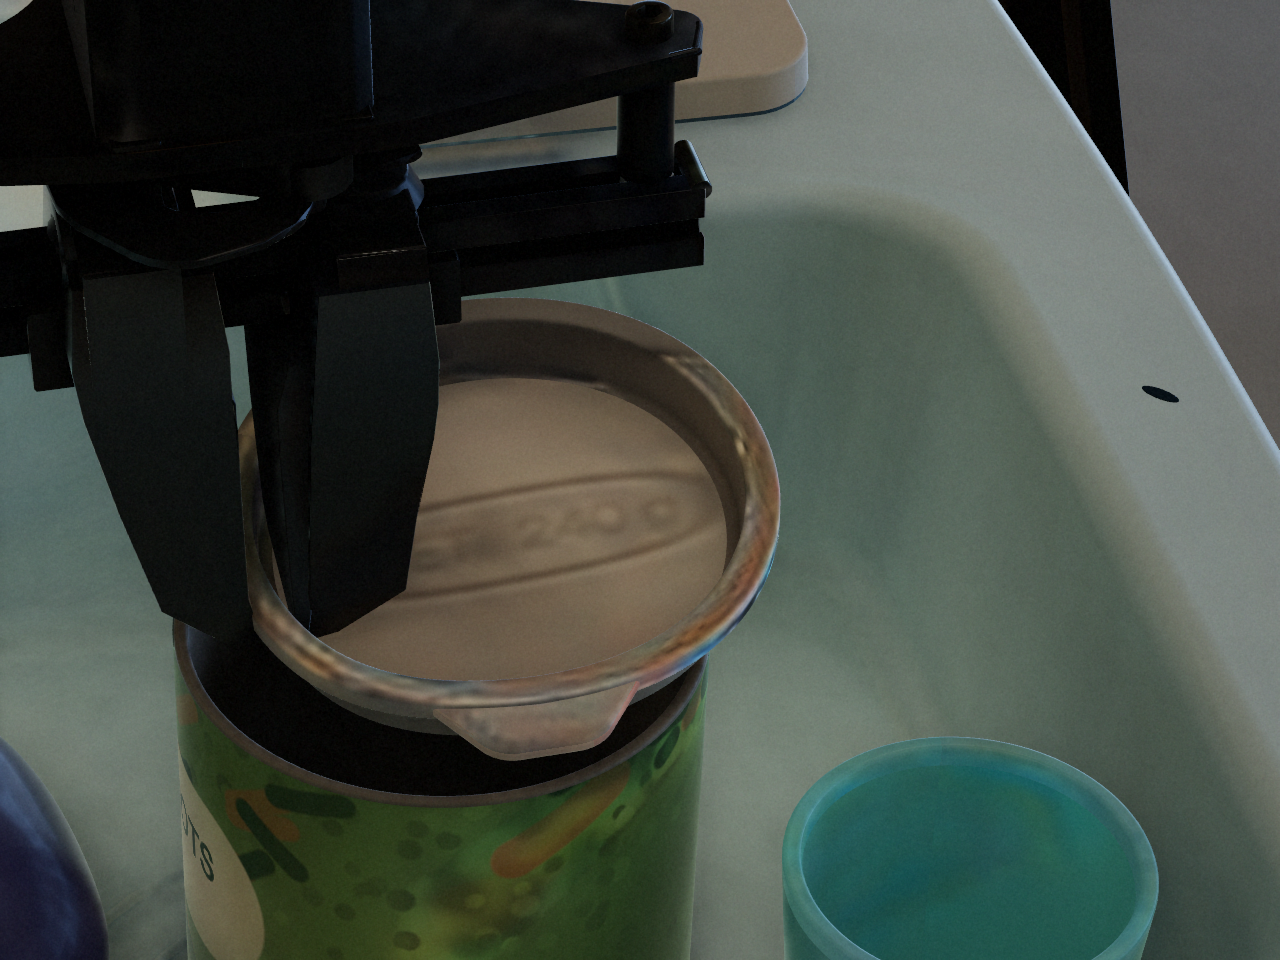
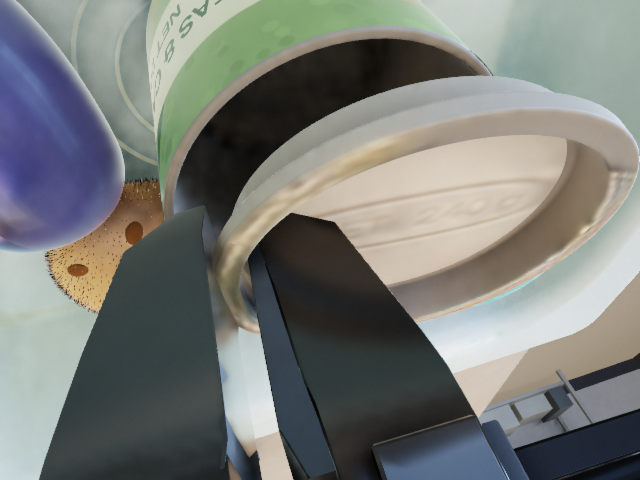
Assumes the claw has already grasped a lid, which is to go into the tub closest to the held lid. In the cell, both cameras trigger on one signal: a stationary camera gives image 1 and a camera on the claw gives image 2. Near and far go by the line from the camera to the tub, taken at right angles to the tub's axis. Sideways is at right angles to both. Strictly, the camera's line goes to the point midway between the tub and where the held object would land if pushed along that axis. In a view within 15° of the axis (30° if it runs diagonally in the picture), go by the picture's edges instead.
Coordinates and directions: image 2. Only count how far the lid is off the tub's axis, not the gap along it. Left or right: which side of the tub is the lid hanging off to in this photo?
right
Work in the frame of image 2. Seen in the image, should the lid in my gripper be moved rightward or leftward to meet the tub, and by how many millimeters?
Leftward, 7.3 mm
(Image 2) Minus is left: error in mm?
7.3 mm
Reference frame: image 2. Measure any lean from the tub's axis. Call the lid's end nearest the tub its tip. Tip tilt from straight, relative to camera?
7° toward the camera.
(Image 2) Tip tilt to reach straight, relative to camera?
7° away from the camera.
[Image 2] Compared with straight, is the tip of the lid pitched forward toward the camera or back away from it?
The tip is pitched forward toward the camera.
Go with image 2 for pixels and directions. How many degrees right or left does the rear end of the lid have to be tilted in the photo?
8° right.
